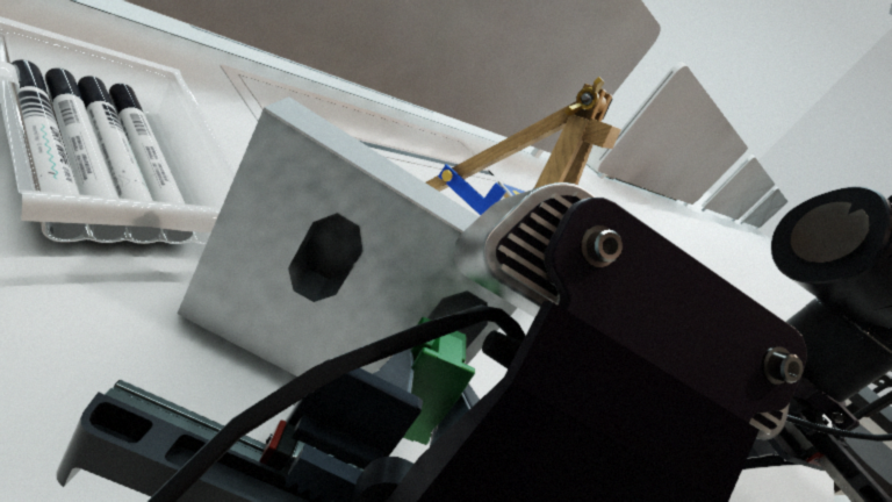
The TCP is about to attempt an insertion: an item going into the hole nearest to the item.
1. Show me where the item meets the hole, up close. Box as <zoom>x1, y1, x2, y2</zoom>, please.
<zoom>340, 250, 530, 440</zoom>
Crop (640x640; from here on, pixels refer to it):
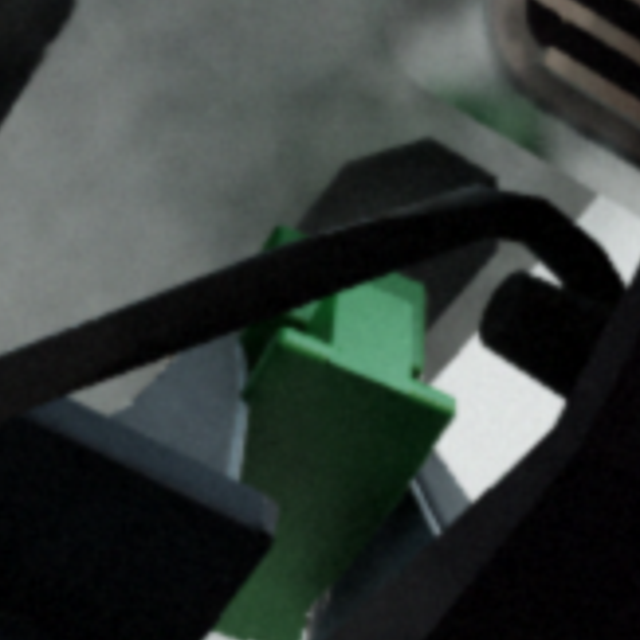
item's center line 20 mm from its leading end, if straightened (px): [288, 429]
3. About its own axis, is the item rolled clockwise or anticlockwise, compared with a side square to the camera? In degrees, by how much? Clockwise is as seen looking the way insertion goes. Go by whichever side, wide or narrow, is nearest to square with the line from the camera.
19° clockwise
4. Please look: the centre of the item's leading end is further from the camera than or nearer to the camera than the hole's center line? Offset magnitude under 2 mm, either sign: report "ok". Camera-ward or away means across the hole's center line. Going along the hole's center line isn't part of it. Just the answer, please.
further
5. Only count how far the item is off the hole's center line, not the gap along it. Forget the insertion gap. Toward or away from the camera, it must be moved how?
Toward the camera
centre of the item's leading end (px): [308, 326]
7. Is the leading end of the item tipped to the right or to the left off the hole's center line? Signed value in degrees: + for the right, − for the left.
-2
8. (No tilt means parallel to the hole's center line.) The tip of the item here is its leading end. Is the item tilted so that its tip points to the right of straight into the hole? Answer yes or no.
no
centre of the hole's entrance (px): [367, 273]
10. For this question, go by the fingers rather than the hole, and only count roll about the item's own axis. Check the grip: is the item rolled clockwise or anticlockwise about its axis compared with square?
anticlockwise
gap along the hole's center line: 0.43 cm
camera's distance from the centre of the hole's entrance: 21.4 cm
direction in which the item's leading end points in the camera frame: [0.05, -0.44, 0.89]
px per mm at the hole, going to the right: 7.5
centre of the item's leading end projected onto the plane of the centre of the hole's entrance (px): [312, 306]
